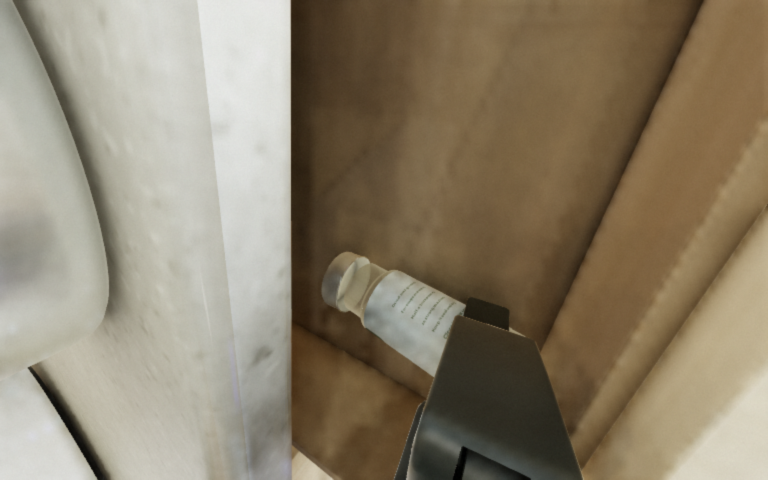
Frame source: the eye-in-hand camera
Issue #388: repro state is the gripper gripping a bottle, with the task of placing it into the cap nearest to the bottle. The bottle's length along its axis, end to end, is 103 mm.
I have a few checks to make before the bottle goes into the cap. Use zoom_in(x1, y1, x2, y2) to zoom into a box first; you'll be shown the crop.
zoom_in(300, 170, 490, 360)
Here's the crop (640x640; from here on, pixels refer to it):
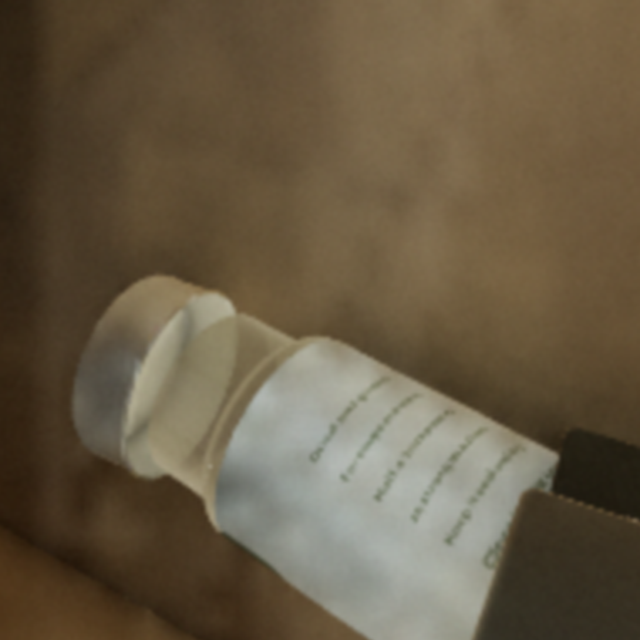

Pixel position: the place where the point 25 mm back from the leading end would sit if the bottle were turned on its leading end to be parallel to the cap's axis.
[318, 439]

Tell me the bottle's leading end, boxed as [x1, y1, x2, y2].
[148, 314, 267, 472]

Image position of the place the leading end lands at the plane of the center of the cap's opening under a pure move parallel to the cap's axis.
[196, 387]

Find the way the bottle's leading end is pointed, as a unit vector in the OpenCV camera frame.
[-0.77, -0.35, 0.53]

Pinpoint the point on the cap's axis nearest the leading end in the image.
[200, 391]

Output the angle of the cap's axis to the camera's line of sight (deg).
63°

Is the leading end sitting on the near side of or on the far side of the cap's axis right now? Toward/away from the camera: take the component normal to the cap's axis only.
far side

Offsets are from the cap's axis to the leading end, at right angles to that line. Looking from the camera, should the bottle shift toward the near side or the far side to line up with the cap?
Near side

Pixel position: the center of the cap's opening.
[184, 385]

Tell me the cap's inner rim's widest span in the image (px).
197 px

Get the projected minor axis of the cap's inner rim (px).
87 px

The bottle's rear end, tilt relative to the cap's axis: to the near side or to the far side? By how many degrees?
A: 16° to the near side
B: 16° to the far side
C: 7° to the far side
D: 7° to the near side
D

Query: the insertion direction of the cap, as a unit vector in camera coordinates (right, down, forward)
[-0.87, -0.28, 0.41]

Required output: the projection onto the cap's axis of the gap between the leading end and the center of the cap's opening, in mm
3.9 mm

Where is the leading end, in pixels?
[211, 394]
